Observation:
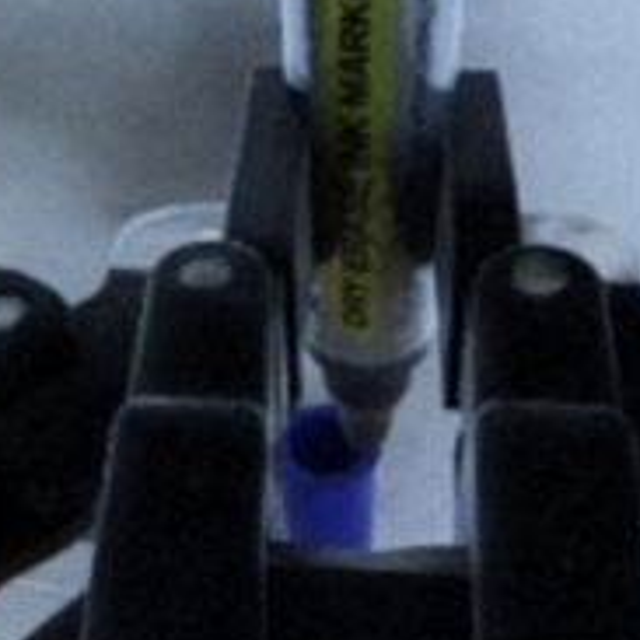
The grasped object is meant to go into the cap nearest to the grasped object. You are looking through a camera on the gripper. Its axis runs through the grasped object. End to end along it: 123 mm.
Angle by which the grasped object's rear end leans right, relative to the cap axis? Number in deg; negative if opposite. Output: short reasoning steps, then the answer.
Leading end at (366, 458)
50 mm back along its center line: (368, 227)
If it were straight, that would be at (371, 209)
The difference has a component of 2.7 px left
At about 8.02 px/mm, that's 2.7 / 8.02 = 0.3 mm
Its rear end leans asin(0.3 / 50) = 0° that way
Final answer: 0

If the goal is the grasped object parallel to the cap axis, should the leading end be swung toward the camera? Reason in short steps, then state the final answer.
Leading end at (366, 458)
50 mm back along its center line: (368, 227)
If it were straight, that would be at (371, 209)
The difference has a component of 17.9 px toward the camera
At about 5.29 px/mm, that's 17.9 / 5.29 = 3.4 mm
Its rear end leans asin(3.4 / 50) = 4° that way, so its leading end points away from the camera
Final answer: yes

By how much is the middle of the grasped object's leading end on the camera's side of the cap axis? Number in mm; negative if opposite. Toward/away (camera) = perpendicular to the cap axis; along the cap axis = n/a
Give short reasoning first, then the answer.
Leading end at (366, 458), cap at (326, 444)
Gap along the axis ≈ 10.4 mm
Pushed straight in, it lands at (365, 498)
Its miss has a component of 53.4 px toward the camera
Scale that way ≈ 4.73 px/mm
Offset = 53.4 / 4.73 = 11.3 mm
Final answer: 11.3

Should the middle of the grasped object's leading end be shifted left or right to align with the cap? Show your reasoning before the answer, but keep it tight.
Leading end at (366, 458), cap at (326, 444)
Gap along the axis ≈ 10.4 mm
Pushed straight in, it lands at (365, 498)
Its miss has a component of 38.5 px right
Scale that way ≈ 6.03 px/mm
Offset = 38.5 / 6.03 = 6.4 mm
Final answer: left

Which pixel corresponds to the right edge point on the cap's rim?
(367, 444)

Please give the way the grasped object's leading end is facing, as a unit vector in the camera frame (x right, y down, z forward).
[0.04, 0.57, 0.82]

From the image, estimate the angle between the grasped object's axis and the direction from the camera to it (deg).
35°

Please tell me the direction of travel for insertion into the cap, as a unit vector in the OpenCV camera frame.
[0.04, 0.62, 0.78]
